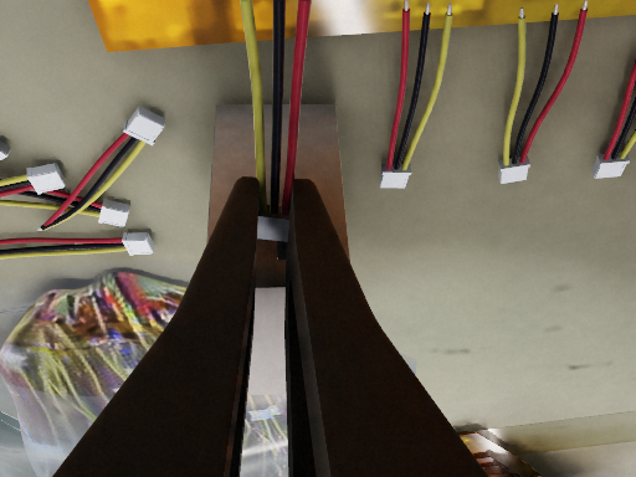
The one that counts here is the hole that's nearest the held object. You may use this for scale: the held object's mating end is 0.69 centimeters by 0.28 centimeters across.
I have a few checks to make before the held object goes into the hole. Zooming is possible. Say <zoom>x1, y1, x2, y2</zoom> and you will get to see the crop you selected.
<zoom>160, 70, 380, 290</zoom>
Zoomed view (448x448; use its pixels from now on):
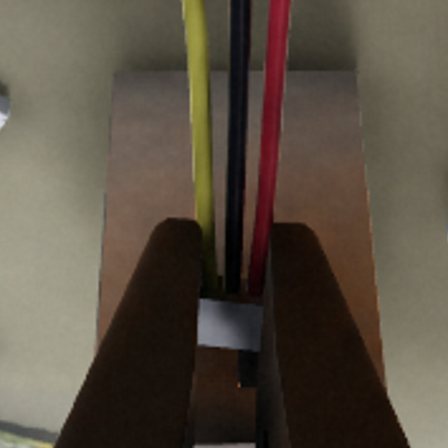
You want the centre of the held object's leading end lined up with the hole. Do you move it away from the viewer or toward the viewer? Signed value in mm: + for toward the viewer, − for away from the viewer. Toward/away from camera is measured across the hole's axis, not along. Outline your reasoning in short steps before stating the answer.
Leading end at x=228, y=337, hole at x=287, y=365
Gap along the axis ≈ 5.9 mm
Pushed straight in, it lands at x=230, y=378
Its miss has a component of 12.9 px toward the viewer
Scale that way ≈ 9.46 px/mm
Offset = 12.9 / 9.46 = 1.4 mm
So: -1.4
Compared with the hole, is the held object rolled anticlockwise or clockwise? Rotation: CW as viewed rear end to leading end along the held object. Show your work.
Across its leading end, its midline runs from x=191, y=333 to x=266, y=341
Matched to the hole, that would run from x=190, y=336 to x=266, y=338
So it's rolled about 7° clockwise
So: Clockwise
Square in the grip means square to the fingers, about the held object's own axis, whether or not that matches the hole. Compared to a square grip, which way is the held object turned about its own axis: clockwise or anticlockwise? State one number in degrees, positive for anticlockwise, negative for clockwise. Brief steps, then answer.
Across its leading end, its midline runs from x=191, y=333 to x=266, y=341
Square in the fingers, that would run from x=190, y=335 to x=266, y=338
So it's rolled about 5° clockwise
So: -5
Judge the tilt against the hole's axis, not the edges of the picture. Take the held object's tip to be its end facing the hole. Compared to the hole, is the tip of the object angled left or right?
Left.
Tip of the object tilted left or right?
Left
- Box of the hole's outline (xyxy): [237, 342, 339, 388]
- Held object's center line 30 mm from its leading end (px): x=249, y=55
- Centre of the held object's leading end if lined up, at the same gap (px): x=288, y=324
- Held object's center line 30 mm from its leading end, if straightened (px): x=218, y=55
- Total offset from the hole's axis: 5.1 mm
